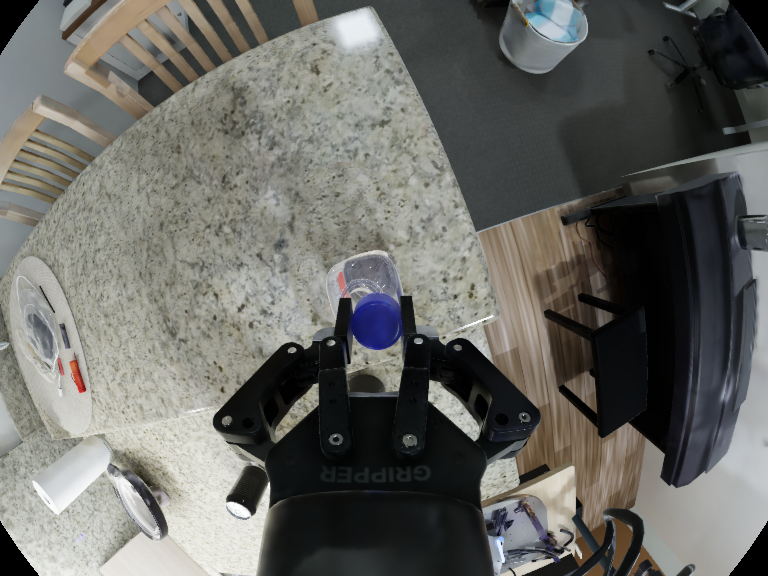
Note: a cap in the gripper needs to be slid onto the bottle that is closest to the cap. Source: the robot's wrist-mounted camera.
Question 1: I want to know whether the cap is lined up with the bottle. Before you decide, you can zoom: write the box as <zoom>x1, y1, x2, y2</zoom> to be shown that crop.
<zoom>300, 250, 430, 380</zoom>
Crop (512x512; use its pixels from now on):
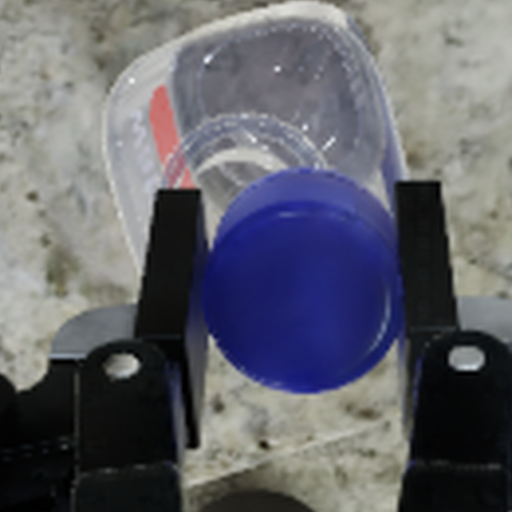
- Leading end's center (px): (306, 258)
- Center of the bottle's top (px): (238, 223)
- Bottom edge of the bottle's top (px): (239, 296)
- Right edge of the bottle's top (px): (313, 223)
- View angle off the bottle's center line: 13°
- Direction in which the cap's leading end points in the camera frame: [0.00, -0.20, 0.98]
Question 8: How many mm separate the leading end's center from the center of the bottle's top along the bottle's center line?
Hard to tell from nearly end-on: about 0 to 17 mm. A side view would help.
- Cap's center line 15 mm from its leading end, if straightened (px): (305, 282)
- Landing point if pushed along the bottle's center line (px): (307, 244)
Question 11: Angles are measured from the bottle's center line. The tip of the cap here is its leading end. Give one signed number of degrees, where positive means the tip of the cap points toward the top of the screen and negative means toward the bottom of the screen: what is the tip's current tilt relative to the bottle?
3
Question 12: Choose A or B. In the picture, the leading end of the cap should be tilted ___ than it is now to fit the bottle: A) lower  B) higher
A
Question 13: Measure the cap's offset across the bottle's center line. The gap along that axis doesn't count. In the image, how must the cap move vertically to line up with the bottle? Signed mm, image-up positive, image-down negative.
+3.5 mm
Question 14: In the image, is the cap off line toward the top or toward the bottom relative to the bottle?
Toward the bottom
